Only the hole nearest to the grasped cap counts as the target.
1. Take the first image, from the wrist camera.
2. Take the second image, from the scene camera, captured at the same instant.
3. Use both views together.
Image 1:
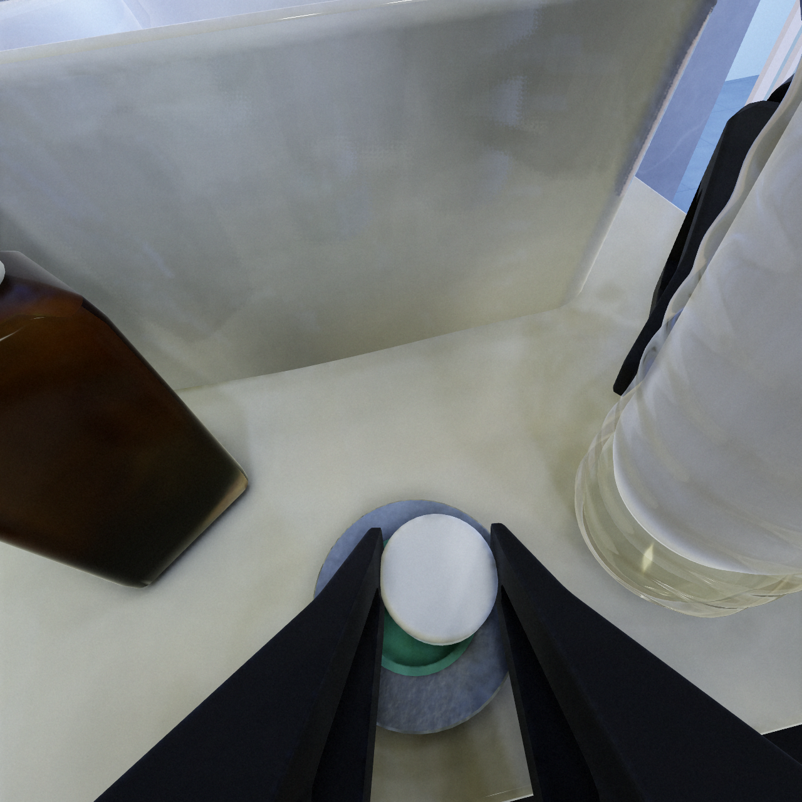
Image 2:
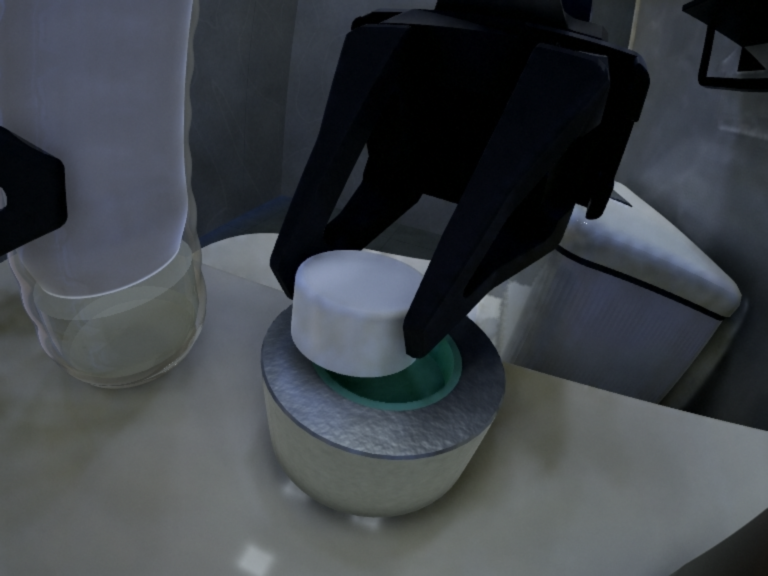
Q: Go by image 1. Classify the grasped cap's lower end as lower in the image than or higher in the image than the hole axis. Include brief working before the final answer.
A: Leading end at (438, 581), hole at (414, 597)
Gap along the axis ≈ 3.4 mm
Pushed straight in, it lands at (438, 584)
Its miss has a component of 12.1 px toward the top of the picture
Scale that way ≈ 3.8 px/mm
Offset = 12.1 / 3.8 = 3.2 mm
So: higher
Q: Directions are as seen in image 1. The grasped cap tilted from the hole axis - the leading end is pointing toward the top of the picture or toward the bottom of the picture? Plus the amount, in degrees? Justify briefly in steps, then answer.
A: Leading end at (438, 581)
10 mm back along its center line: (437, 575)
If it were straight, that would be at (437, 572)
The difference has a component of 3.6 px toward the bottom of the picture
At about 4.08 px/mm, that's 3.6 / 4.08 = 0.9 mm
Its top leans asin(0.9 / 10) = 5° that way, so its leading end points toward the top of the picture
So: 5° up
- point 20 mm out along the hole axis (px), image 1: (408, 579)
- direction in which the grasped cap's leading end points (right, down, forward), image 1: [0.09, 0.54, 0.84]
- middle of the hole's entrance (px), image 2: (387, 349)
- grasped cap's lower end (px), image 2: (356, 333)
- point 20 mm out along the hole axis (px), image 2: (401, 278)
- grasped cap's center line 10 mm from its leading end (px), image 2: (363, 296)
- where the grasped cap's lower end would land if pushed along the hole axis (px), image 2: (355, 344)
